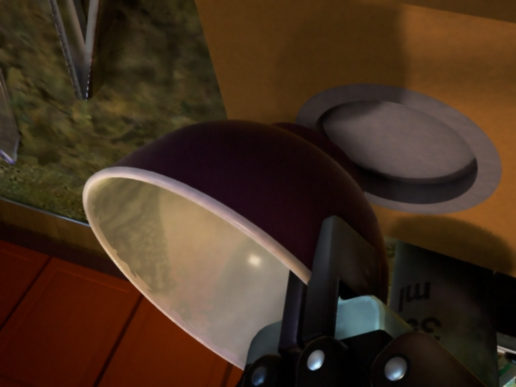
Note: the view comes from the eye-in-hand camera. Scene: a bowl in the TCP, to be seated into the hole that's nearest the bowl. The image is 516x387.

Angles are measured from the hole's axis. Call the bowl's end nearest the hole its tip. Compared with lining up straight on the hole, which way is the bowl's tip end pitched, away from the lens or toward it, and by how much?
Away from the lens, 8°

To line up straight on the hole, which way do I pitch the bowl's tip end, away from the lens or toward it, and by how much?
Toward the lens, 8°

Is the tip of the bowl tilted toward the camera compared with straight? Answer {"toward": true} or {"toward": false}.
{"toward": false}

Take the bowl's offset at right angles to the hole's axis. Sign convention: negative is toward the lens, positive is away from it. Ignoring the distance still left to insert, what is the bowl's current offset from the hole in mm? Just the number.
-4.3

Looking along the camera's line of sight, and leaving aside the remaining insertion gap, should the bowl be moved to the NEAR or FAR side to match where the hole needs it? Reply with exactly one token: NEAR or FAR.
FAR

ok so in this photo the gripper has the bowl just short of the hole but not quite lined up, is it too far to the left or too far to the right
too far to the left

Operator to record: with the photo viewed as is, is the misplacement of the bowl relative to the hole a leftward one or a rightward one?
Leftward

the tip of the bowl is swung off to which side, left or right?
right
